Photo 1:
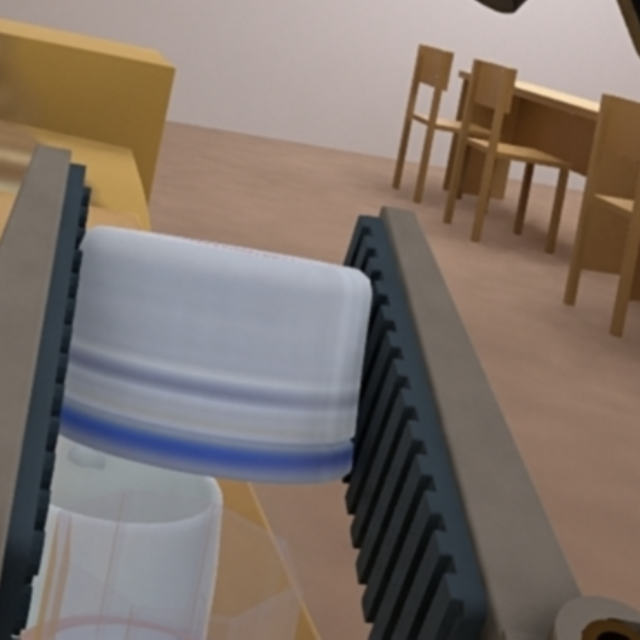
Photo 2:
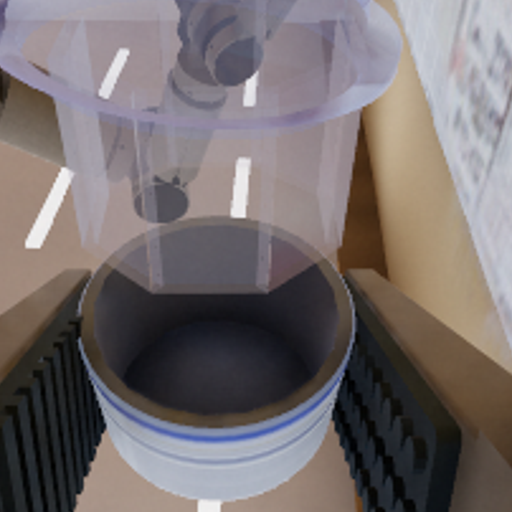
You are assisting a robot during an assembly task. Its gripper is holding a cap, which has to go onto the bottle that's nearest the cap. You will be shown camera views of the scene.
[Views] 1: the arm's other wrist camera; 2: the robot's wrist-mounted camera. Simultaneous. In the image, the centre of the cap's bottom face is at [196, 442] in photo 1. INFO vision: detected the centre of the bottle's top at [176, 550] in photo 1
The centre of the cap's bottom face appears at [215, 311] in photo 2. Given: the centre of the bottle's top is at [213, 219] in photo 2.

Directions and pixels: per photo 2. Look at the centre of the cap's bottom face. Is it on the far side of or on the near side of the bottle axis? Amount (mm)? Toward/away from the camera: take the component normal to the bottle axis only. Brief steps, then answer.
Photo 2: leading end at [215, 311], bottle at [213, 219]
Photo 1: leading end at [196, 442], bottle at [176, 550]
Let g be the gap along the axis, d the offset away from photo 2's camera, and s the offset to the right in photo 2
s ≈ 0.1 mm
In photo 2 it looks 10.5 mm out along the axis: 0.87 g - 0.5 d = 10.5
In photo 1 it looks 10.7 mm out along the axis: 0.9 g + 0.43 d - 0.06 s = 10.7
Solving: g = 12.0 mm, d = -0.2 mm
Final answer: near side, 0.2 mm

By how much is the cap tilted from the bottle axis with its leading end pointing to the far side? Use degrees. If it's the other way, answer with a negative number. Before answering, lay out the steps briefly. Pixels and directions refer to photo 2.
Leading end at [215, 311]
20 mm back along its center line: [217, 401]
If it were straight, that would be at [217, 423]
The difference has a component of 20.0 px to the far side
At about 4.92 px/mm, that's 20.0 / 4.92 = 4.1 mm
Its tail end leans asin(4.1 / 20) = 12° that way, so its leading end points to the near side
Final answer: -12
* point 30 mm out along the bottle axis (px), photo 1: [228, 278]
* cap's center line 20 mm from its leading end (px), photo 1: [226, 255]
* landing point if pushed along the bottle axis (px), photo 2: [214, 220]
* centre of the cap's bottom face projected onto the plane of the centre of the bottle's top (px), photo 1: [175, 551]
